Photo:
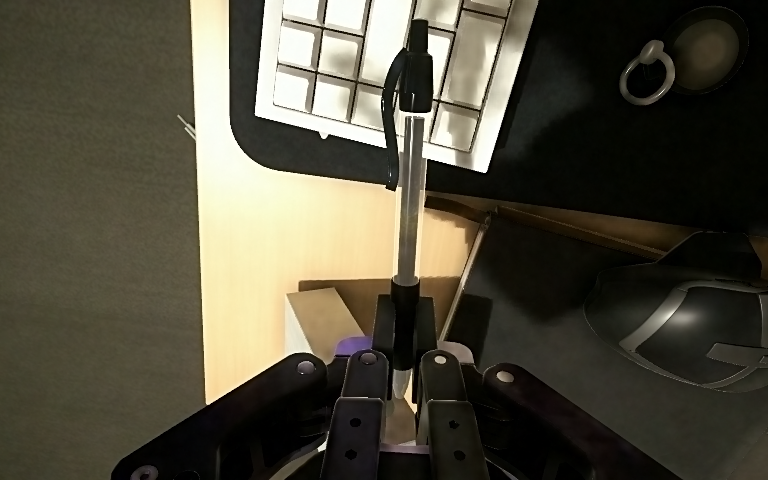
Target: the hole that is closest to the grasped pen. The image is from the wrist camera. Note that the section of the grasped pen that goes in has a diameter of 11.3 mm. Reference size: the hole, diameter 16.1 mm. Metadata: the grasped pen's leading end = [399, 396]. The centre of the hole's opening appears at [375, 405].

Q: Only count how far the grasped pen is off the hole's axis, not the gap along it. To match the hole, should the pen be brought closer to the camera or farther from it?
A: Farther
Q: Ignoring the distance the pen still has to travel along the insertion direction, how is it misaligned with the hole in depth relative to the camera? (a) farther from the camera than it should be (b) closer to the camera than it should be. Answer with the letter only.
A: b
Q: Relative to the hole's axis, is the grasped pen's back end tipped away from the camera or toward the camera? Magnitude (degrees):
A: 0°
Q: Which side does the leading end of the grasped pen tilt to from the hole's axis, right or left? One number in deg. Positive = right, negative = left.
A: 4
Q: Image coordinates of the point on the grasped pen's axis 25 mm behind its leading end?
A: [402, 346]
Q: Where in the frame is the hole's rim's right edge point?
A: [394, 408]
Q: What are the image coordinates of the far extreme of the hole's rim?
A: [377, 392]
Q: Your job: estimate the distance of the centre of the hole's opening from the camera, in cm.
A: 21.5 cm
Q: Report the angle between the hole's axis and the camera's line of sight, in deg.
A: 47
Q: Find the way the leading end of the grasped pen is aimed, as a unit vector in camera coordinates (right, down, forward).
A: [-0.03, 0.92, 0.39]
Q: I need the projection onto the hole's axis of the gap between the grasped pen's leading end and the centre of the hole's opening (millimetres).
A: 8.7
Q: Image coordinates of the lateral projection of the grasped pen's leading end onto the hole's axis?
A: [377, 389]
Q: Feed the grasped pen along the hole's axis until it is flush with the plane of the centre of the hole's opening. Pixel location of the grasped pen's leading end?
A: [397, 411]
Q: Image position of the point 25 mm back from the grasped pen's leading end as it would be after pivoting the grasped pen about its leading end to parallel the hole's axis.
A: [406, 347]
